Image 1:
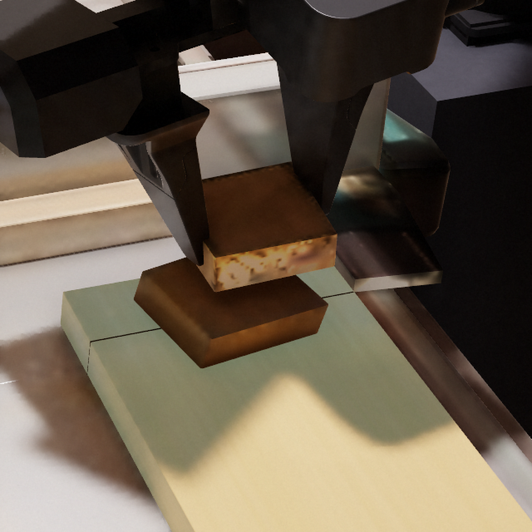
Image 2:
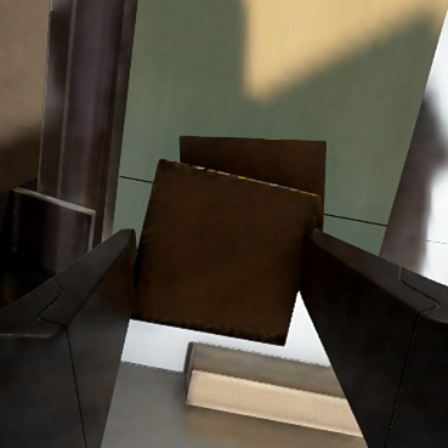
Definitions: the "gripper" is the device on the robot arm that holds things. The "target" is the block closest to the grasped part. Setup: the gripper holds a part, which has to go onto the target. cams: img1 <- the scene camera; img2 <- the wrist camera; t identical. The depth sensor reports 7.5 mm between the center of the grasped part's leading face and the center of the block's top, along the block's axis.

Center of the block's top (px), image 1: [234, 286]
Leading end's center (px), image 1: [251, 244]
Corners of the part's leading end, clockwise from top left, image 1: [165, 218], [290, 195], [336, 269], [205, 295]
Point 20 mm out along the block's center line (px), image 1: [239, 238]
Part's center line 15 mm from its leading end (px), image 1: [252, 208]
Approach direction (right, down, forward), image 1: [-0.08, 0.81, 0.58]
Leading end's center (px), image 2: [213, 242]
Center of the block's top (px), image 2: [252, 205]
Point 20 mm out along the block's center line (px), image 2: [260, 225]
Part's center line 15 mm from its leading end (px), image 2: [217, 264]
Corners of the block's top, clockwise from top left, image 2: [177, 136], [328, 131], [323, 273], [183, 273]
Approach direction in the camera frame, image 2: [0.07, -0.20, 0.98]
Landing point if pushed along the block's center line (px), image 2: [213, 234]
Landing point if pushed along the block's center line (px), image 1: [250, 261]
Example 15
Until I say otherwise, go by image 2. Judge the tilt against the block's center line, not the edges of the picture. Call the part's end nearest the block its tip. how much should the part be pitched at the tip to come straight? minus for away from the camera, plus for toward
-2°
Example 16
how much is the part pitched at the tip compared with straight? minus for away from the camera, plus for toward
+2°
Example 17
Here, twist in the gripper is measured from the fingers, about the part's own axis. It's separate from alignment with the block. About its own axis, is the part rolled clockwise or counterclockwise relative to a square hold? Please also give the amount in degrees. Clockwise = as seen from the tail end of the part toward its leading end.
Clockwise, 15°
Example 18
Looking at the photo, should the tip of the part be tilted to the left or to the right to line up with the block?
To the right.
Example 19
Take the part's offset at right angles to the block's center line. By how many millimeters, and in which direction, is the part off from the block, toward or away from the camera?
7.5 mm away from the camera
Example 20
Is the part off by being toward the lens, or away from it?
Away from the lens, 7.5 mm.
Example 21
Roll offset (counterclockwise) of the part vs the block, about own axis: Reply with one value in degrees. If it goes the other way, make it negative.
-15
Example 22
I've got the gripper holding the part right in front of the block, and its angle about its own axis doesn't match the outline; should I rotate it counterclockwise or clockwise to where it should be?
Rotate it 15° counterclockwise.
